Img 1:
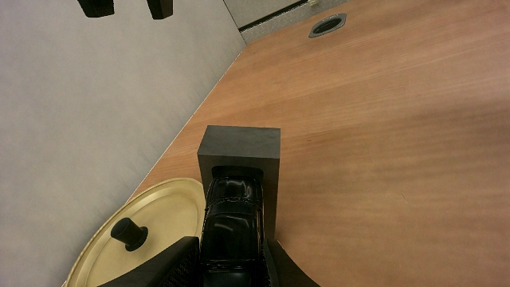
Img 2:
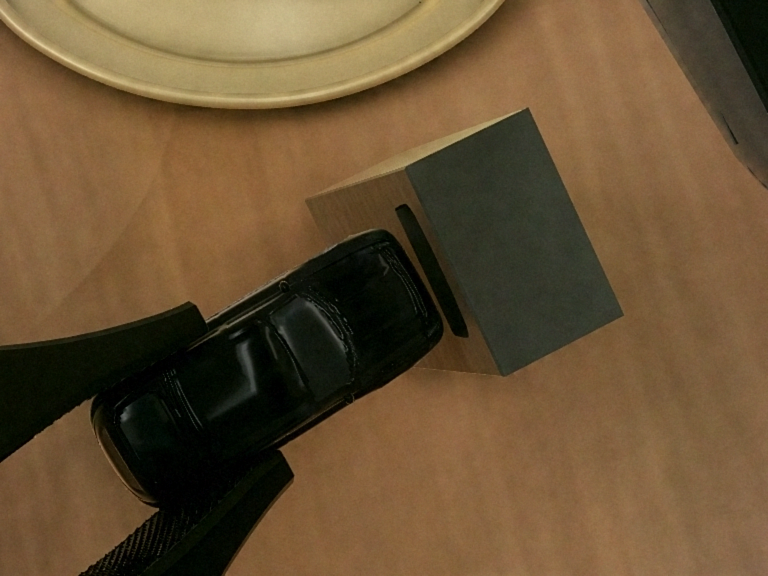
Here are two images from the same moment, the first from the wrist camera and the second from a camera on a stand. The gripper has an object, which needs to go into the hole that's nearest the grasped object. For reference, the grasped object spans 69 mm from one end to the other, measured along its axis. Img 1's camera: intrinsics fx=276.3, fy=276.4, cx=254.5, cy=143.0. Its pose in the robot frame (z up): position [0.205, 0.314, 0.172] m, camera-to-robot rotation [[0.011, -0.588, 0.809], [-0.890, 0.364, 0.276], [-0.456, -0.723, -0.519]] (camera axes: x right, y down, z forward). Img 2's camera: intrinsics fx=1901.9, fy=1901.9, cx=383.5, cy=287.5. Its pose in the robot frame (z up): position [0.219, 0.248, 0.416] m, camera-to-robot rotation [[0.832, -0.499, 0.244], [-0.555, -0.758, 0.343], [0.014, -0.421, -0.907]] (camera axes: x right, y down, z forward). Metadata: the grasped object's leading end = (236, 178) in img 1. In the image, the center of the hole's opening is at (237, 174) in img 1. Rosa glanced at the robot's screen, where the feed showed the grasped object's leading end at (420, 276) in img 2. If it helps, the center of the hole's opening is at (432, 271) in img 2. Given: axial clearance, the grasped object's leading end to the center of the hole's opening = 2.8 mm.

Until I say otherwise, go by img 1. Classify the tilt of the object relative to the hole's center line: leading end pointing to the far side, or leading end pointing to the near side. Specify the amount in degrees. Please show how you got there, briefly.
If it were straight, the object would be seen about 46° from end-on
It's seen about 52° from end-on
Its tail end leans 52 - 46 = 6° to the far side, so its leading end points to the near side
So: near side, 6°

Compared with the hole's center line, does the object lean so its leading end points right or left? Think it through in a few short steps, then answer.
Leading end at (236, 178)
50 mm back along its center line: (230, 274)
If it were straight, that would be at (219, 267)
The difference has a component of 12.7 px right
At about 2.48 px/mm, that's 12.7 / 2.48 = 5.1 mm
Its tail end leans asin(5.1 / 50) = 6° that way, so its leading end points left
So: left
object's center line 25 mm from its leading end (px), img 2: (308, 343)
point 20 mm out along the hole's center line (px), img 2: (341, 316)
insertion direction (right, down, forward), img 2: [0.87, -0.43, 0.21]
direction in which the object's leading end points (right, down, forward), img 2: [0.86, -0.51, 0.10]
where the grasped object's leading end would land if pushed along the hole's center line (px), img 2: (433, 270)
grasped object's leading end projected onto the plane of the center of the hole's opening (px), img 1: (237, 174)
